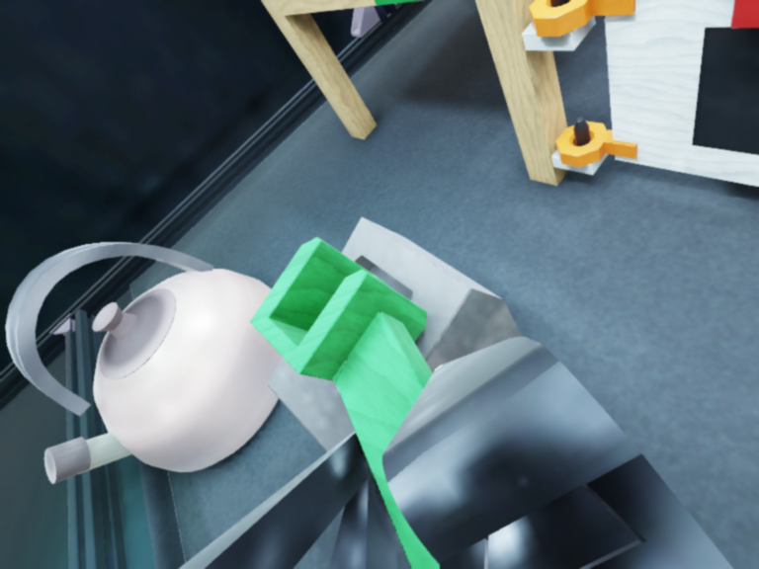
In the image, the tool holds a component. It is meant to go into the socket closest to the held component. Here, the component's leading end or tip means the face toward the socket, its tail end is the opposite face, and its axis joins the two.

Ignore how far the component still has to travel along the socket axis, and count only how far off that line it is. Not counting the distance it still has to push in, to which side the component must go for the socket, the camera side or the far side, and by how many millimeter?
To the far side, 11.5 mm.
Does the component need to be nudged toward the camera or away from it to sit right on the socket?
Away from it
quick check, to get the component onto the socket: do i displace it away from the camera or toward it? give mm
away from the camera, 11.5 mm
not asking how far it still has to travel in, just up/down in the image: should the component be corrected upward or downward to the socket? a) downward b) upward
b
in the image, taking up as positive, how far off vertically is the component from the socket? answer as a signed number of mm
-5.9 mm
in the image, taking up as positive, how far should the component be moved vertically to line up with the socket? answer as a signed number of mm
+5.9 mm
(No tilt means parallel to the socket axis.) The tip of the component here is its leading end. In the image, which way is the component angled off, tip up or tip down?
Tip down
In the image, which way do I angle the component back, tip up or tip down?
Tip up
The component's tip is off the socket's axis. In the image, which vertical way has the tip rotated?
Down
